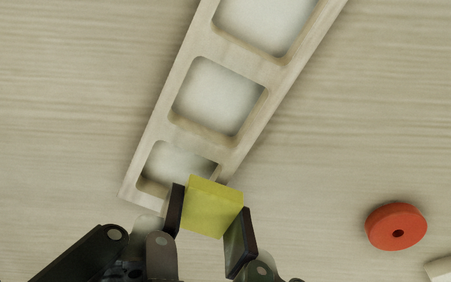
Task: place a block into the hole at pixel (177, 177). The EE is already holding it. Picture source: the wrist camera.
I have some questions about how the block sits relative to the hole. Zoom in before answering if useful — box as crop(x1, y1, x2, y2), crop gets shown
crop(90, 32, 340, 282)
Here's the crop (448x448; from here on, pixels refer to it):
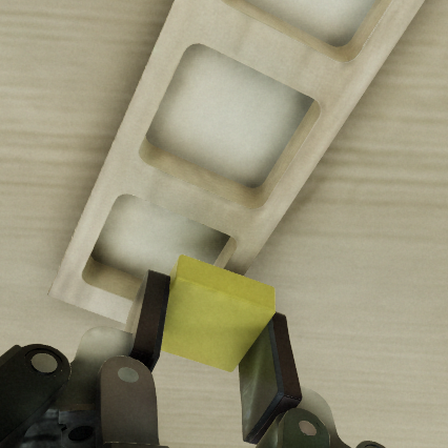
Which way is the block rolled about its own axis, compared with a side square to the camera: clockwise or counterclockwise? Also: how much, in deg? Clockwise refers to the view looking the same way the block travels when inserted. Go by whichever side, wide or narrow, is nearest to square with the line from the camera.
Clockwise, 18°
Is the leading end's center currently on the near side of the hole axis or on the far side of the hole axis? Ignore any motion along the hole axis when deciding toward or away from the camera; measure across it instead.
Far side
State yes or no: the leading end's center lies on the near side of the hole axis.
No
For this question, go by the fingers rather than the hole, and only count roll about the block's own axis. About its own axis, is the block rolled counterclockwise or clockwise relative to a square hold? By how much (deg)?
0°
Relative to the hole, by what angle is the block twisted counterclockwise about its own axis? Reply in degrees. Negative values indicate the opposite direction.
2
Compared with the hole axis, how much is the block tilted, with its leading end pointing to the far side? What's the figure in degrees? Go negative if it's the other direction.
-3
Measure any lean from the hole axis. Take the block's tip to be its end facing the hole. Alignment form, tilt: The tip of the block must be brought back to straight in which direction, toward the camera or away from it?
The tip must be brought back 3° away from the camera.
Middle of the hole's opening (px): (157, 261)
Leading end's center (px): (208, 302)
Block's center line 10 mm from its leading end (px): (206, 327)
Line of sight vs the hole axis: 40°
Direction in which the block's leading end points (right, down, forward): [0.03, -0.58, 0.81]
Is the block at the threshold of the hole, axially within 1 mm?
No
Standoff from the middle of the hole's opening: 7.5 mm
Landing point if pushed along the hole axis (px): (210, 286)
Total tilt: 3°
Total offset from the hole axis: 19.5 mm
